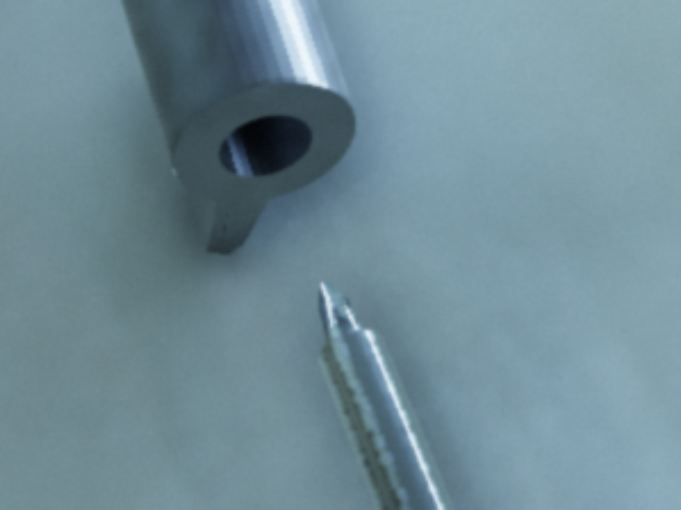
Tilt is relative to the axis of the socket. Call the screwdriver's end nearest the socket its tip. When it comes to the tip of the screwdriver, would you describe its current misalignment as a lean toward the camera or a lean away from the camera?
Away
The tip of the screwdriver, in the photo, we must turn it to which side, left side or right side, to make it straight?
right
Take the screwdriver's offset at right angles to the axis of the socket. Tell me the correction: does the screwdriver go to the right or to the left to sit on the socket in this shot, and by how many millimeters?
To the left, 1.7 millimeters
